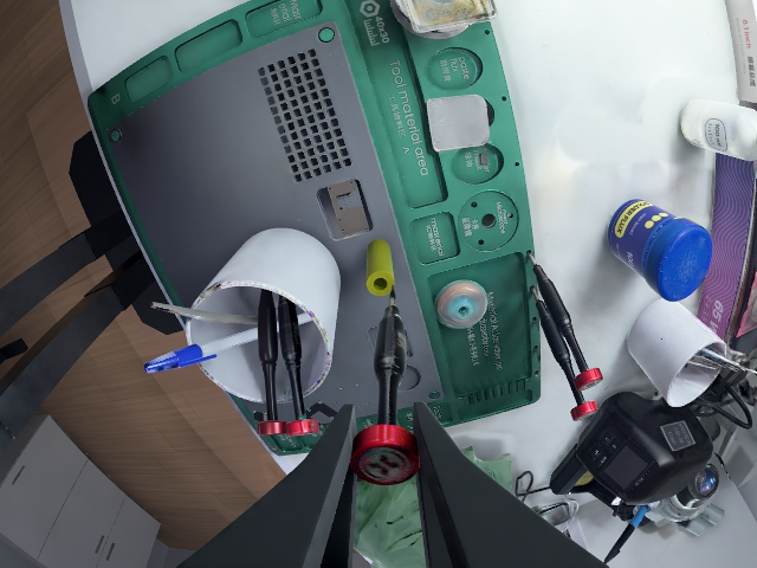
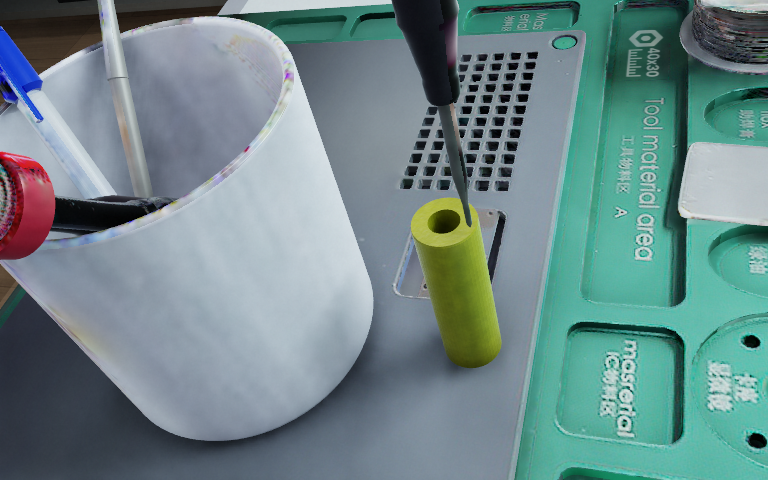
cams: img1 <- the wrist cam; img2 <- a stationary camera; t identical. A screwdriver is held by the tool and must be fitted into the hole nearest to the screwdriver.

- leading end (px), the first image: [393, 284]
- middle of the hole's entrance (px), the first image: [380, 284]
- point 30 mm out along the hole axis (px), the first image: [381, 311]
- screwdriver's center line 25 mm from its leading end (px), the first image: [392, 303]
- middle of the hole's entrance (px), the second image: [443, 221]
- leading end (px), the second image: [470, 226]
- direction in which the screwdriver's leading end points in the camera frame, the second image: [0.22, 0.75, 0.62]
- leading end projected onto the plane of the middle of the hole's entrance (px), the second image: [470, 229]
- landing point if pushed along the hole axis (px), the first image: [393, 284]
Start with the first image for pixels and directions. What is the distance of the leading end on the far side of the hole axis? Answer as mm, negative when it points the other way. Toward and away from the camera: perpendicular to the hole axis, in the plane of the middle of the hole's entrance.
1
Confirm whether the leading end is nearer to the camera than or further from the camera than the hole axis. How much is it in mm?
1 mm further
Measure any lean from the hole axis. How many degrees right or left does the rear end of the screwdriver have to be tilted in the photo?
4° right.
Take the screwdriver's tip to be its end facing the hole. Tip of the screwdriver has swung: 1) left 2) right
2
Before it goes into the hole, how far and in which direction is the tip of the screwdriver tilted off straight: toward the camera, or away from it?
6° away from the camera
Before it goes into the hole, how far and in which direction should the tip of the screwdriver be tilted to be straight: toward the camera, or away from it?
6° toward the camera
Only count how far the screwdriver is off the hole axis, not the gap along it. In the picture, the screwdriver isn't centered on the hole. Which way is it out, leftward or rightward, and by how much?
Rightward, 7 mm
